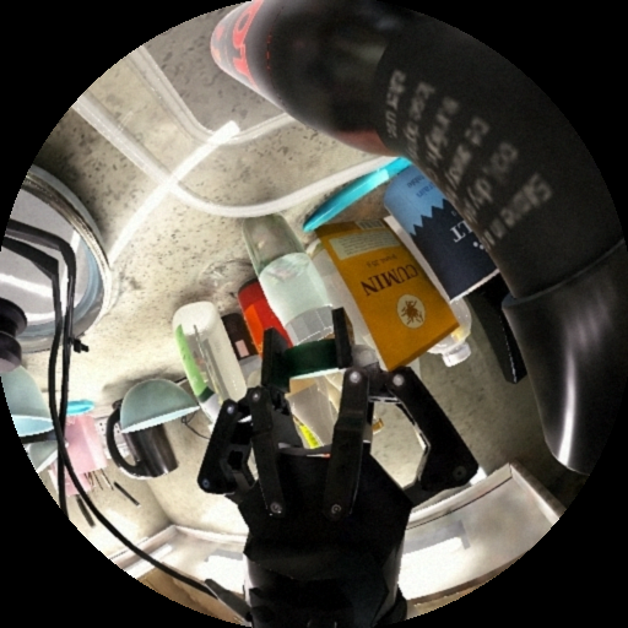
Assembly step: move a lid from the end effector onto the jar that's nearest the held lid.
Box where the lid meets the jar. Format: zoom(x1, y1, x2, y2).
zoom(260, 300, 390, 430)
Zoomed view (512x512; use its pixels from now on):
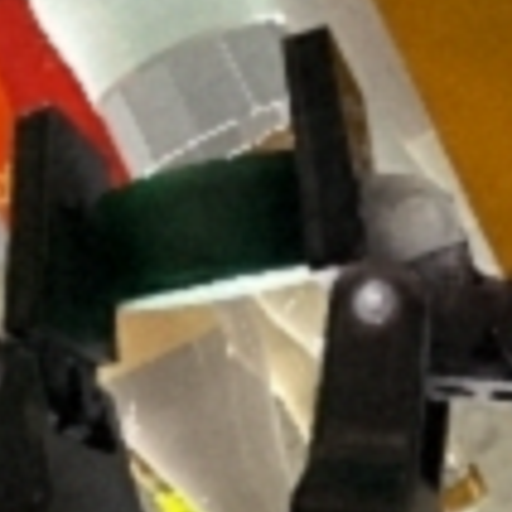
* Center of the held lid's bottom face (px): (218, 183)
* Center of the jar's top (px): (228, 142)
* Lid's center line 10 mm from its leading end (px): (230, 242)
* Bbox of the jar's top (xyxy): [134, 91, 320, 189]
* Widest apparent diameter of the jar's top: 207 px
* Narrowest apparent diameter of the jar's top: 29 px
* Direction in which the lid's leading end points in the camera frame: [-0.20, -0.92, 0.34]
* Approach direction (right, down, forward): [-0.44, -0.86, 0.24]
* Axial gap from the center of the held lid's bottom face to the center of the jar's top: 6 mm
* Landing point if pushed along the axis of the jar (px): (201, 150)
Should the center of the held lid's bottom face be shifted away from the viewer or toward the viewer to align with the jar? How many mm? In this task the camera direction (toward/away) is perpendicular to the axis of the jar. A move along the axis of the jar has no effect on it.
Can't tell exactly from this view: probably between 6 mm toward and 18 mm away. A closer look or another angle would help.
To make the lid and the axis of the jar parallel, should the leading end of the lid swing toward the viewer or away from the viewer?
Toward
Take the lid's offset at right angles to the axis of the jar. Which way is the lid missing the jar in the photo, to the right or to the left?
It's missing it to the left.
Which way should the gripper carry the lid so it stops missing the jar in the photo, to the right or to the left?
It should carry it to the right.
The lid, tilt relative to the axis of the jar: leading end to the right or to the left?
Right
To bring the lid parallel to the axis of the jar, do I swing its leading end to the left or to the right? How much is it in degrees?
Left, 14°
